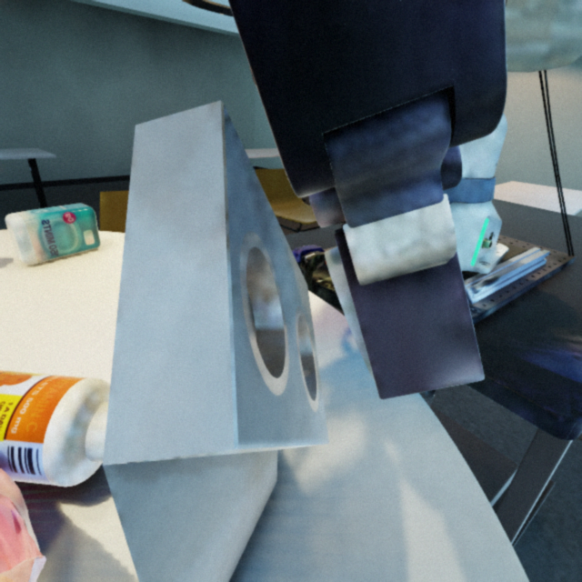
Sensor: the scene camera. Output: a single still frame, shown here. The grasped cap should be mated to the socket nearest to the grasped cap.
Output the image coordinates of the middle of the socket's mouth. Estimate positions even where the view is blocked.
(268, 311)

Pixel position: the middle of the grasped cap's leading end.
(350, 316)

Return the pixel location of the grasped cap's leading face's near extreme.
(346, 320)

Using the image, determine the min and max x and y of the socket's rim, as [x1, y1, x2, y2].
[246, 246, 285, 377]

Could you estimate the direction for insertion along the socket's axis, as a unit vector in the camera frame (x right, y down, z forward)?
[-0.97, 0.19, 0.16]

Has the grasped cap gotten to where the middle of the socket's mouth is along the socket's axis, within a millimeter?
no

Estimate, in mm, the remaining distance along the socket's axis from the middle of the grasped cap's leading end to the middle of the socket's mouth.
25 mm

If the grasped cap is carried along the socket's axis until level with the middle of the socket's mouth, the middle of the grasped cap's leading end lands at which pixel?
(264, 331)

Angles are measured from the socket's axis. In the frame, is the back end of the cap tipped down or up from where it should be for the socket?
up

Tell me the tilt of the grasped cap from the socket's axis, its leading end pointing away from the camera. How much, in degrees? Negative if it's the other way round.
3

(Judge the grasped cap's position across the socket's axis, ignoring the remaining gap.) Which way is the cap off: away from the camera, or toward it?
toward

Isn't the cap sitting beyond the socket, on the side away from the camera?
No
